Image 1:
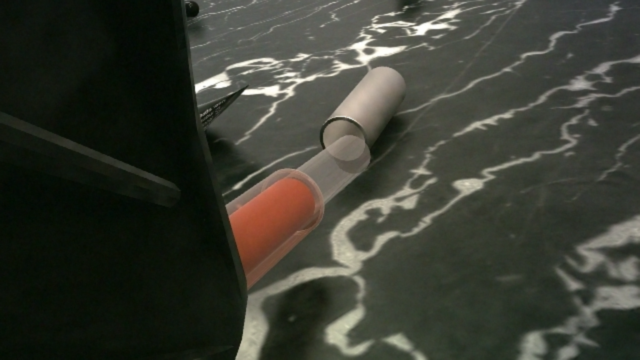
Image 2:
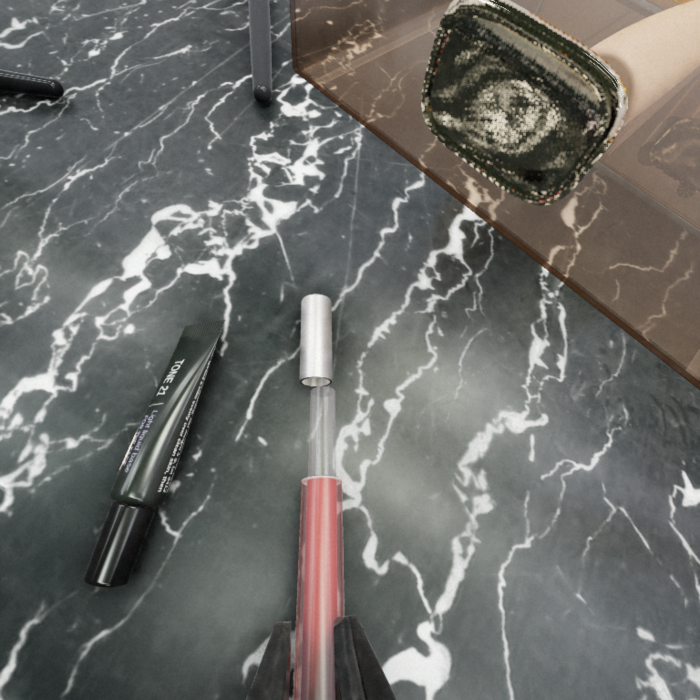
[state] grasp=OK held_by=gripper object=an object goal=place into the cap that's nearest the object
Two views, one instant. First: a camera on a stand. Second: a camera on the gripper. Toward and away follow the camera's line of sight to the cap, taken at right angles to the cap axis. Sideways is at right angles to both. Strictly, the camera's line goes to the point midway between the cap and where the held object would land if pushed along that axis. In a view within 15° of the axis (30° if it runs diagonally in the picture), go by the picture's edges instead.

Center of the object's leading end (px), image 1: (351, 154)
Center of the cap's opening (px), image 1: (343, 140)
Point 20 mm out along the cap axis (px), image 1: (317, 175)
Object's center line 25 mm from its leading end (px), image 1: (313, 184)
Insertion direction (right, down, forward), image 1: [0.35, -0.47, 0.81]
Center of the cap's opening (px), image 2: (315, 382)
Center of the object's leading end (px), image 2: (322, 391)
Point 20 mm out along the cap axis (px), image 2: (315, 429)
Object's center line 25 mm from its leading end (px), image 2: (322, 449)
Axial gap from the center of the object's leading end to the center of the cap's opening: 4 mm
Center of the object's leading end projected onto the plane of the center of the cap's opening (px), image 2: (322, 383)
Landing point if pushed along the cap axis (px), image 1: (355, 148)
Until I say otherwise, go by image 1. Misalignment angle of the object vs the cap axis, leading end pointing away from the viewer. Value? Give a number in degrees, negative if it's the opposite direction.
7
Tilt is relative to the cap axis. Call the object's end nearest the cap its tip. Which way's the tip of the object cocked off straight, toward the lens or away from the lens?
Away
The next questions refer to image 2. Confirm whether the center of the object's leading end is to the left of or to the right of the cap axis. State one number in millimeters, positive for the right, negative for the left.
3
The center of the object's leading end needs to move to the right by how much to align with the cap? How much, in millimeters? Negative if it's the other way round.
-3
